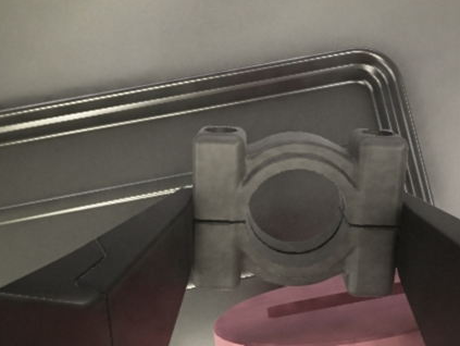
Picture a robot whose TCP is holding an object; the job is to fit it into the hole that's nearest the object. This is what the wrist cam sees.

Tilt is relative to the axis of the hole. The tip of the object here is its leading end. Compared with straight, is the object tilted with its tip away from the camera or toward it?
It's tilted with its tip away from the camera.
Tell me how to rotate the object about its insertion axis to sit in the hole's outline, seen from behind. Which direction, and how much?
Counterclockwise, 3 degrees
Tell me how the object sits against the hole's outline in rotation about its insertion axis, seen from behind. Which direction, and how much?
Clockwise, 3 degrees
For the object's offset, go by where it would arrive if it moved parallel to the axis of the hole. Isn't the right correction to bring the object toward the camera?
No
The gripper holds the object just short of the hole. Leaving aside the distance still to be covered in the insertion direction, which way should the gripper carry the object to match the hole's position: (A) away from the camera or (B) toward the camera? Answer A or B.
A
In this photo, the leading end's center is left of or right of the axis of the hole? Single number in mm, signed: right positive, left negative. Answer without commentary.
-14
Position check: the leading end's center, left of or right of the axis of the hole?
Left
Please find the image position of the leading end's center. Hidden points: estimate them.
(292, 283)
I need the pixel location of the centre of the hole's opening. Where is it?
(345, 297)
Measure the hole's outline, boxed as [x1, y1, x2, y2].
[266, 279, 432, 319]
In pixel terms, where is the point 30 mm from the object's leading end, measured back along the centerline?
(298, 167)
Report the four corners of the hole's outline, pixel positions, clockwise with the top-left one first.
(266, 306), (412, 279), (432, 288), (268, 319)
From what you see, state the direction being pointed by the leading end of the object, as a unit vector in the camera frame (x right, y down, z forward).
[-0.04, 0.98, 0.19]
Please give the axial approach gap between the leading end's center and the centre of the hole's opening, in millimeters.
13 mm
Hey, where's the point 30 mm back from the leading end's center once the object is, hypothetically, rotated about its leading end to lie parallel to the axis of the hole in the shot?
(272, 165)
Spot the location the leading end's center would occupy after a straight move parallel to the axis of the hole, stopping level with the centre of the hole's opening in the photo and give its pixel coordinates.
(301, 337)
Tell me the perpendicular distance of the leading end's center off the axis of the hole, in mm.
37 mm
